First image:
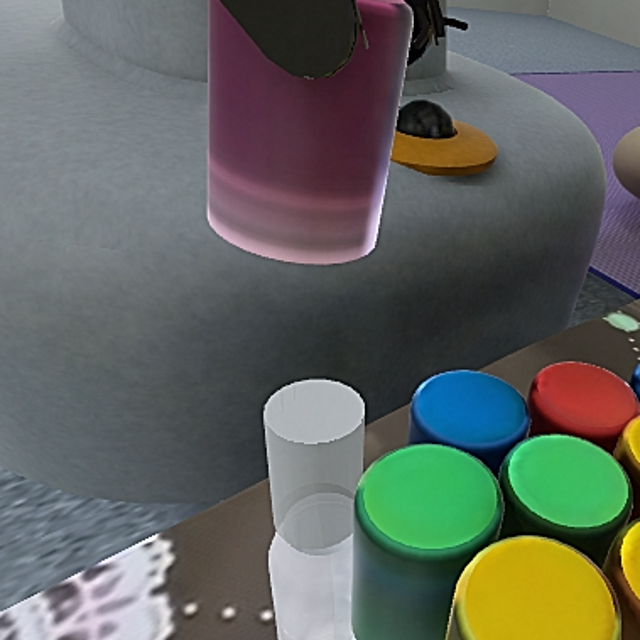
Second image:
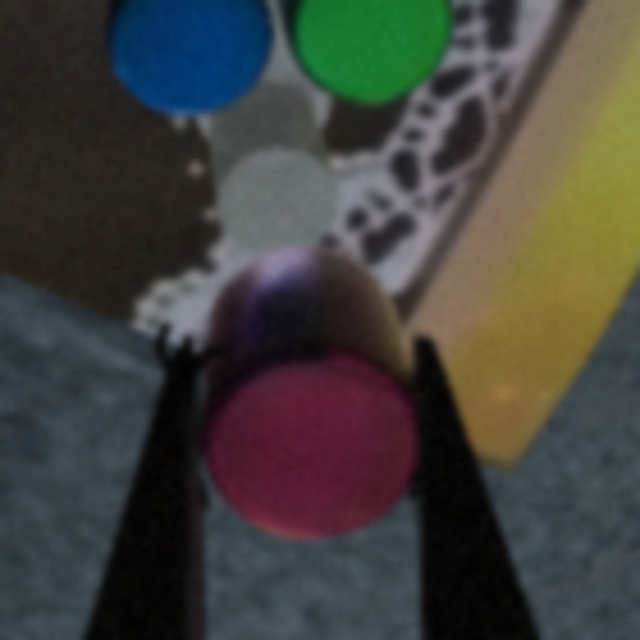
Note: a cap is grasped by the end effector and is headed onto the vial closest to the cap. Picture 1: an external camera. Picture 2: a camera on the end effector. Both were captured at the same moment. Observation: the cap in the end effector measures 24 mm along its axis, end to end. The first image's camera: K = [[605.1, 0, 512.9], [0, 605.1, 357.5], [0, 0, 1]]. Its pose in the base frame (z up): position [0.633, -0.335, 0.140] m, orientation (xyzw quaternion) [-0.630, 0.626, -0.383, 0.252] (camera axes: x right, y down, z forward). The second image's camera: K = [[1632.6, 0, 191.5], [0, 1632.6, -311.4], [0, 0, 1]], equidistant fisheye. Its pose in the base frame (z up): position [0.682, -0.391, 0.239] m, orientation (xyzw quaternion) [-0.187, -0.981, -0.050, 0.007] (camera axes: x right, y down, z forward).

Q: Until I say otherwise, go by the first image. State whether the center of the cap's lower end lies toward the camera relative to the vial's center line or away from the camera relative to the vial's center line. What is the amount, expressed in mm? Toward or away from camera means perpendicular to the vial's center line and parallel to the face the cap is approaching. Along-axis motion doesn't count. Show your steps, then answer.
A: The first image: leading end at (295, 226), vial at (315, 409)
The second image: leading end at (302, 333), vial at (278, 203)
Let g be the gap along the axis, d the offset away from the first image's camera, and s the offset to the right in the first image
s ≈ -1.5 mm
In the first image it looks 19.6 mm out along the axis: 0.75 g + 0.66 d + 0.01 s = 19.6
In the second image it looks -0.3 mm across the axis (right is positive): -0.93 d - 0.37 s = -0.3
Solving: g = 25.3 mm, d = 0.9 mm
Answer: 0.9 mm away
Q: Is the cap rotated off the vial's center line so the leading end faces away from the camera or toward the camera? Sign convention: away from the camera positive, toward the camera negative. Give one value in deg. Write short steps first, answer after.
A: Leading end at (295, 226)
10 mm back along its center line: (304, 132)
If it were straight, that would be at (291, 130)
The difference has a component of 0.0 px toward the camera
At about 3.3 px/mm, that's 0.0 / 3.3 = 0.0 mm
Its rear end leans asin(0.0 / 10) = 0° that way
Answer: 0
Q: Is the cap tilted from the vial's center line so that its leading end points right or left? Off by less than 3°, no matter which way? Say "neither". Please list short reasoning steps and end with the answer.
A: Leading end at (295, 226)
10 mm back along its center line: (304, 132)
If it were straight, that would be at (291, 130)
The difference has a component of 12.9 px right
At about 10.95 px/mm, that's 12.9 / 10.95 = 1.2 mm
Its rear end leans asin(1.2 / 10) = 7° that way, so its leading end points left
Answer: left
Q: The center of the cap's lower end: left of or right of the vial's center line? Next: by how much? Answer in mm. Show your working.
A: Leading end at (295, 226), vial at (315, 409)
Gap along the axis ≈ 25.4 mm
Pushed straight on, it lands at (303, 405)
Its miss has a component of 11.9 px left
Scale that way ≈ 8.09 px/mm
Offset = 11.9 / 8.09 = 1.5 mm
Answer: 1.5 mm left
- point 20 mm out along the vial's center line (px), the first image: (311, 274)
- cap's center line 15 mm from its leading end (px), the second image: (308, 403)
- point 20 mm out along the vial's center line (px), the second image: (297, 290)
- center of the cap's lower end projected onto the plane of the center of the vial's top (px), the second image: (278, 219)
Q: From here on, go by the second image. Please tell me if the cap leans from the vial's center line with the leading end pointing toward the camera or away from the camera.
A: away
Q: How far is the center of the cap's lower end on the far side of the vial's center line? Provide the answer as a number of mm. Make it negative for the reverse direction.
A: +1.7
